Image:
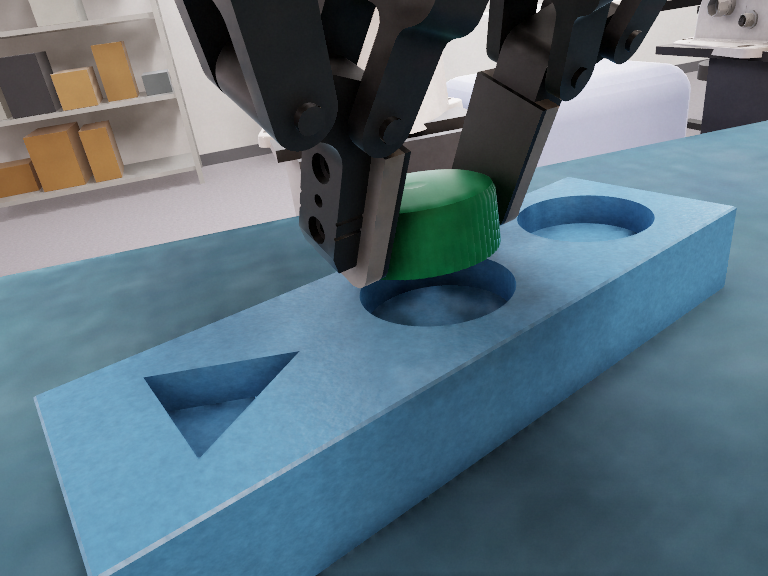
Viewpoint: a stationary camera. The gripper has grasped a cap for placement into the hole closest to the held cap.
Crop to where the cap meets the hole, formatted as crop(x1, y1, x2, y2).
crop(280, 70, 620, 410)
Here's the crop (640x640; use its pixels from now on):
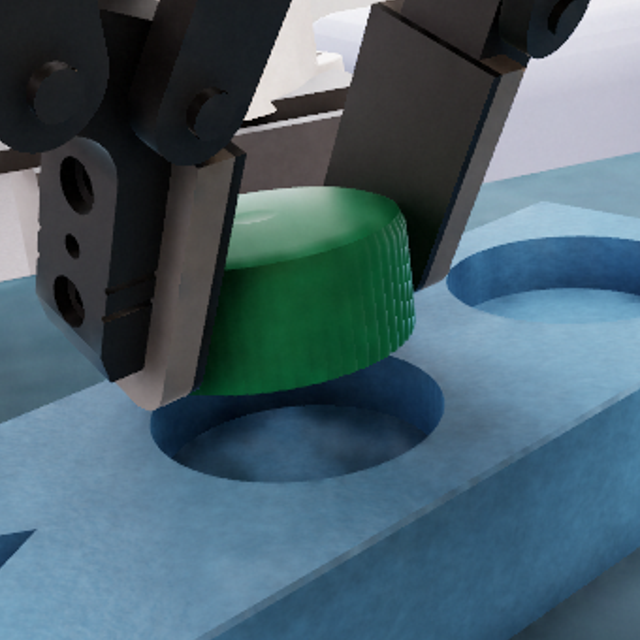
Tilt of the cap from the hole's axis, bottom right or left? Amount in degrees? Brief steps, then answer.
Bottom at (268, 337)
10 mm back along its center line: (259, 271)
If it were straight, that would be at (262, 272)
The difference has a component of 3.0 px left
At about 7.12 px/mm, that's 3.0 / 7.12 = 0.4 mm
Its back end leans asin(0.4 / 10) = 2° that way, so its bottom points right
So: 2 deg right
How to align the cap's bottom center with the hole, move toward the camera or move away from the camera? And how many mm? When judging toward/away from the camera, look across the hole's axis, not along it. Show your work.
Bottom at (268, 337), hole at (294, 406)
Gap along the axis ≈ 10.0 mm
Pushed straight in, it lands at (275, 398)
Its miss has a component of 9.9 px away from the camera
Scale that way ≈ 3.04 px/mm
Offset = 9.9 / 3.04 = 3.3 mm
So: 3.3 mm toward
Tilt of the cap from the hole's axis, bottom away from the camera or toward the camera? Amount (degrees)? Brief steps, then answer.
If it were straight, the cap would be seen about 67° from end-on
It's seen about 70° from end-on
Its back end leans 70 - 67 = 3° away from the camera, so its bottom points toward the camera
So: 3 deg toward
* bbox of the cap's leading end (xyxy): [127, 290, 415, 396]
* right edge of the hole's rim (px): (442, 392)
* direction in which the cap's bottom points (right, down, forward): [0.16, 0.91, 0.39]
